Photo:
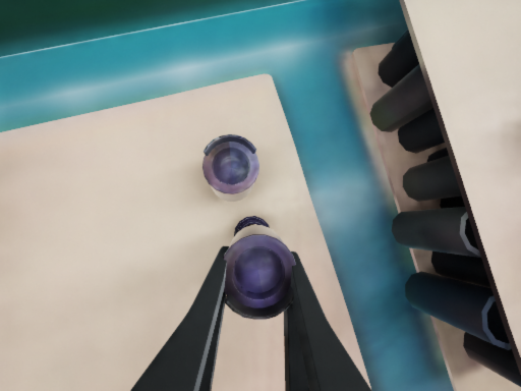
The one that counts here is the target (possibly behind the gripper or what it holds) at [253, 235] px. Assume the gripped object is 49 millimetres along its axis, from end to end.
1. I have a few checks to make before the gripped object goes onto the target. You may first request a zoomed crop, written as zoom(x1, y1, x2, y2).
zoom(190, 210, 300, 320)
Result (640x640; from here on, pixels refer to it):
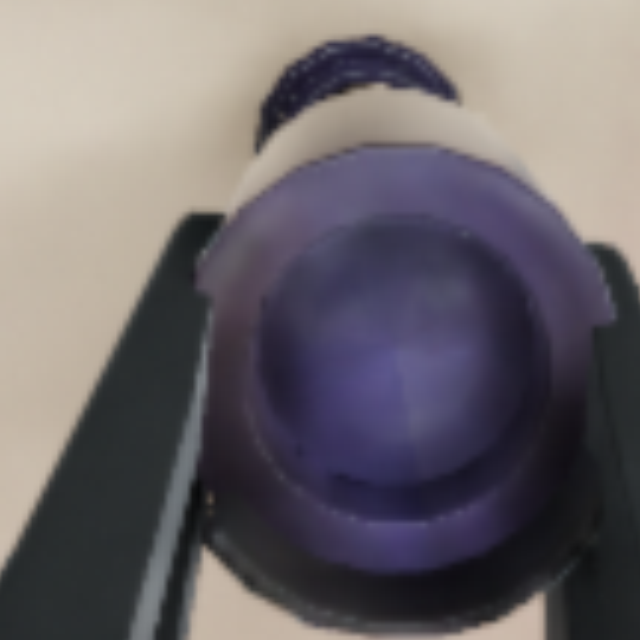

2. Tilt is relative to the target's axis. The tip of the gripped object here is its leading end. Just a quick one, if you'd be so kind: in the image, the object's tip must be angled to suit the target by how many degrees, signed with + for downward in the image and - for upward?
+5°

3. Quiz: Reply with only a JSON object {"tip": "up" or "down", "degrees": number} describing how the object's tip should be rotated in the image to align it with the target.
{"tip": "down", "degrees": 5}

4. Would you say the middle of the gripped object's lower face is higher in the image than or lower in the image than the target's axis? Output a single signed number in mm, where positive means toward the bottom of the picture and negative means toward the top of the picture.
8.4

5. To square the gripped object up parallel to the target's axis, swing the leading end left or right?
Left
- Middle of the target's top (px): (365, 147)
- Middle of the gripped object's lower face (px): (385, 243)
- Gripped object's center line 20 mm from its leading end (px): (390, 290)
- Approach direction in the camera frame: [-0.10, 0.12, 0.99]
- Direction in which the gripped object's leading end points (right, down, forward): [-0.04, 0.03, 1.00]

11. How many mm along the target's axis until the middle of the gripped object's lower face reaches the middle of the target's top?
Can't tell exactly when looking along the axis: roughly 8 to 25 mm. A look from the side would help.
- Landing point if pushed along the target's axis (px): (370, 223)
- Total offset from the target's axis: 8.5 mm
